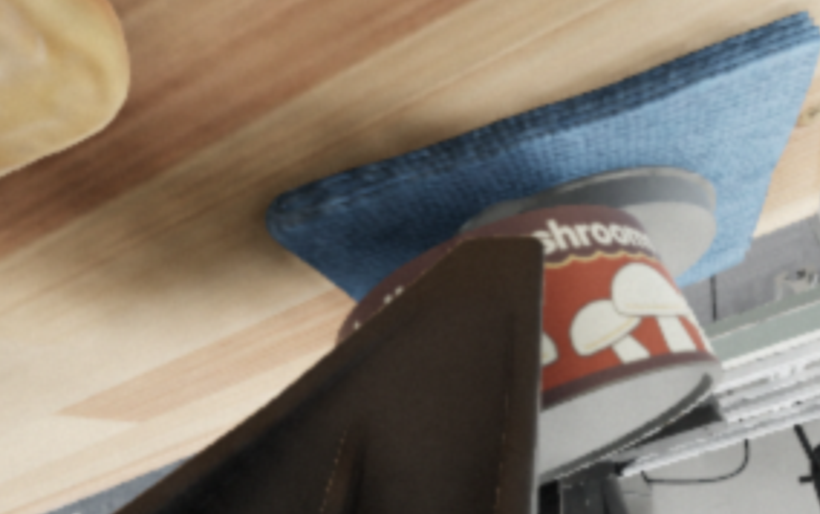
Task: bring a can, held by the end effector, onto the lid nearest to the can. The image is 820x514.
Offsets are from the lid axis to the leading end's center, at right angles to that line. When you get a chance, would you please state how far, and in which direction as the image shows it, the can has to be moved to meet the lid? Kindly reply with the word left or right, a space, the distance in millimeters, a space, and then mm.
right 21.3 mm

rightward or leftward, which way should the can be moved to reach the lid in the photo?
rightward

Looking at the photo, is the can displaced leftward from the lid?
Yes

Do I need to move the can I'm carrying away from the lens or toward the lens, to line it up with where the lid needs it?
I need to move it away from the lens.

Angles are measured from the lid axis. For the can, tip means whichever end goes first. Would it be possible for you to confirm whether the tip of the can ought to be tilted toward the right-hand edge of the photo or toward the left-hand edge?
It ought to be tilted toward the right-hand edge.

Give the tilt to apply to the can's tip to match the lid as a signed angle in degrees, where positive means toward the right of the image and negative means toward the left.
+7°

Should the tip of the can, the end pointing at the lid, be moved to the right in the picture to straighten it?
Yes

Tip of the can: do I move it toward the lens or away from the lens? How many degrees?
Toward the lens, 2°

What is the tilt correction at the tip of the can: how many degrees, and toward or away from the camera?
2° toward the camera

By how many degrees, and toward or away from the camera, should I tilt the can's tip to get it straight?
2 degrees, toward the camera.
